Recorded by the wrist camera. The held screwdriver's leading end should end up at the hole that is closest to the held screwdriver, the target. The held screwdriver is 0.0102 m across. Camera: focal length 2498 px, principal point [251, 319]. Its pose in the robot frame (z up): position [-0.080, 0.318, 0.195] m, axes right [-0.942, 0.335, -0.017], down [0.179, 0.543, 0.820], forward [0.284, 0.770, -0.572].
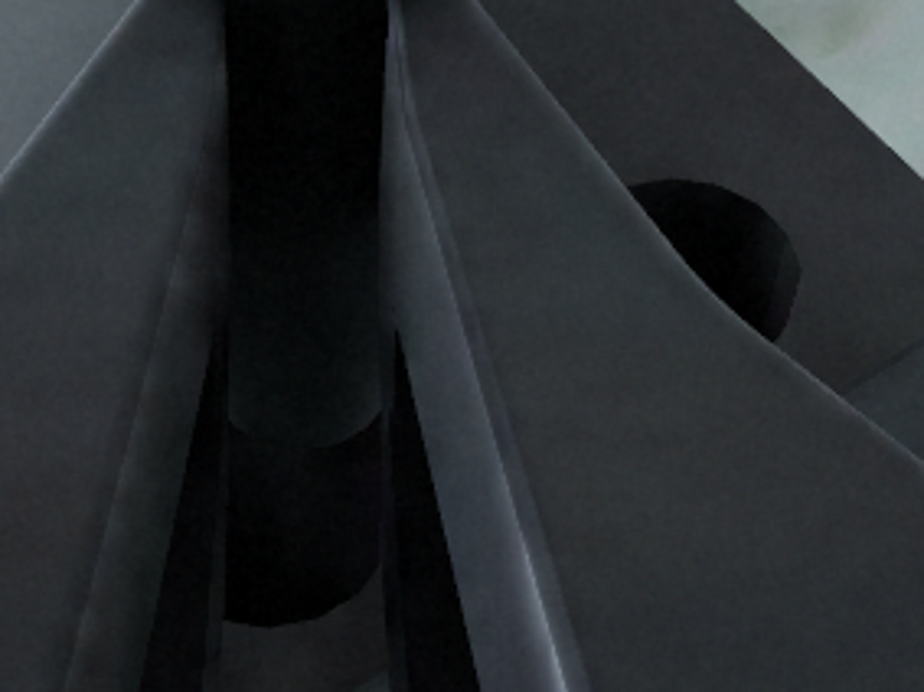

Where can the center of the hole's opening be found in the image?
[267, 515]
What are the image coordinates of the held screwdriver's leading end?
[300, 391]
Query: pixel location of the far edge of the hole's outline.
[266, 409]
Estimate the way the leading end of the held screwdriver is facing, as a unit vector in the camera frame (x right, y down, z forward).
[0.01, 0.56, 0.83]
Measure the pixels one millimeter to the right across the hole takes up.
19.3
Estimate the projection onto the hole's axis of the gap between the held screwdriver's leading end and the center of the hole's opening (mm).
2 mm
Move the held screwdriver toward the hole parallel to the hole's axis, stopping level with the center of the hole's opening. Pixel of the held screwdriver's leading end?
[300, 414]
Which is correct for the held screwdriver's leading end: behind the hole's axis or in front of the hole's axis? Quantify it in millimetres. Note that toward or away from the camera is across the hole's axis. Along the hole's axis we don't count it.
Behind, 6 mm
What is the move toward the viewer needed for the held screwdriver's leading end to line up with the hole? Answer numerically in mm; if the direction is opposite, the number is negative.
6
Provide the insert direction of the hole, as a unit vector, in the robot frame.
[0.32, 0.95, 0.00]
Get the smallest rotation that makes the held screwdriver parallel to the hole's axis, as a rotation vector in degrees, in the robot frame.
[1, 0, 0]
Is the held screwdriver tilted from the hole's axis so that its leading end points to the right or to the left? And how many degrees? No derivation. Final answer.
0 deg
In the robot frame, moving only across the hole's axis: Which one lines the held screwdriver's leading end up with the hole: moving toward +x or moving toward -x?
+x
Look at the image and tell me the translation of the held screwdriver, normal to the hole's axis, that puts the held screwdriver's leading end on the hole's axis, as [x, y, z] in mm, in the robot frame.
[1.6, -0.5, 6.3]
